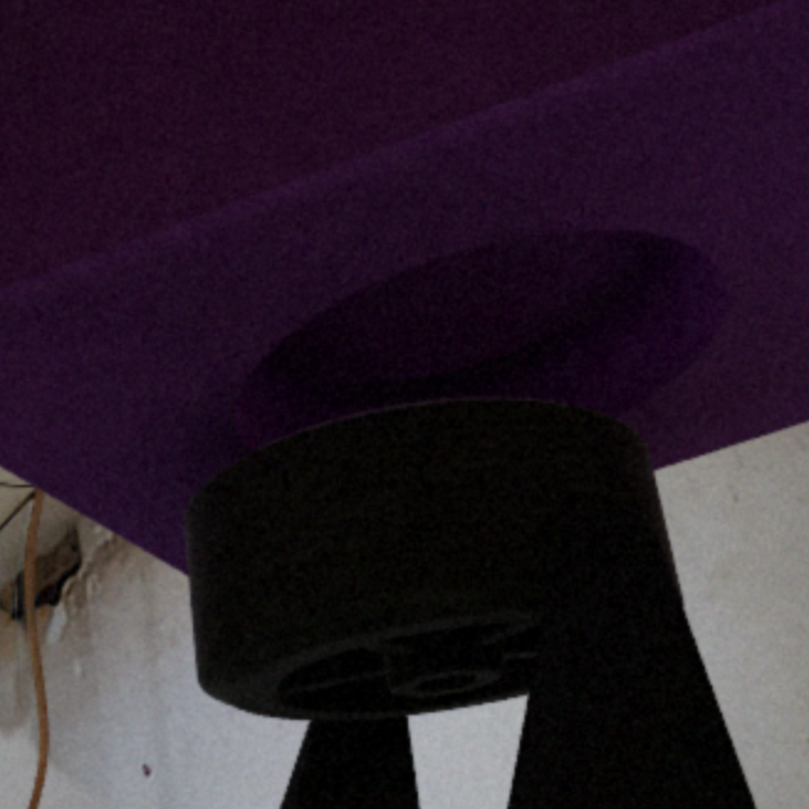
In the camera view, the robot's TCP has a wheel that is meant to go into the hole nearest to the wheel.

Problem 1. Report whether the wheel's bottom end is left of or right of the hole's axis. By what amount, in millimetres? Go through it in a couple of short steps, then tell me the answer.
Leading end at (414, 472), hole at (484, 375)
Gap along the axis ≈ 5.3 mm
Pushed straight in, it lands at (399, 419)
Its miss has a component of 93.0 px left
Scale that way ≈ 11.27 px/mm
Offset = 93.0 / 11.27 = 8.3 mm
Answer: 8.3 mm left

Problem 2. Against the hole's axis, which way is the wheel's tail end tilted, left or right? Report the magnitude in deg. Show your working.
Leading end at (414, 472)
10 mm back along its center line: (430, 580)
If it were straight, that would be at (441, 577)
The difference has a component of 11.4 px left
At about 11.62 px/mm, that's 11.4 / 11.62 = 1.0 mm
Its tail end leans asin(1.0 / 10) = 6° that way, so its leading end points right
Answer: 6 degrees left

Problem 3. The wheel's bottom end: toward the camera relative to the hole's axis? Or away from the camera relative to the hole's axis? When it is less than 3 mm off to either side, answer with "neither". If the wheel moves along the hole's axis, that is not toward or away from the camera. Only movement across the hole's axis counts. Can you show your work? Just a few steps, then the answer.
Leading end at (414, 472), hole at (484, 375)
Gap along the axis ≈ 5.3 mm
Pushed straight in, it lands at (399, 419)
Its miss has a component of 20.0 px away from the camera
Scale that way ≈ 4.59 px/mm
Offset = 20.0 / 4.59 = 4.4 mm
Answer: away

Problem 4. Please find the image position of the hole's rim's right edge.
(728, 306)

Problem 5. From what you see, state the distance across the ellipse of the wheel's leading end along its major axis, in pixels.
426

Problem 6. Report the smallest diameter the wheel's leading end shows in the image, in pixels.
152

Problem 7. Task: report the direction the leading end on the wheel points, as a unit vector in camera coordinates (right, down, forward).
[-0.14, -0.92, 0.37]

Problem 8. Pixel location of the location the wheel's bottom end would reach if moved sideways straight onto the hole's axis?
(500, 429)
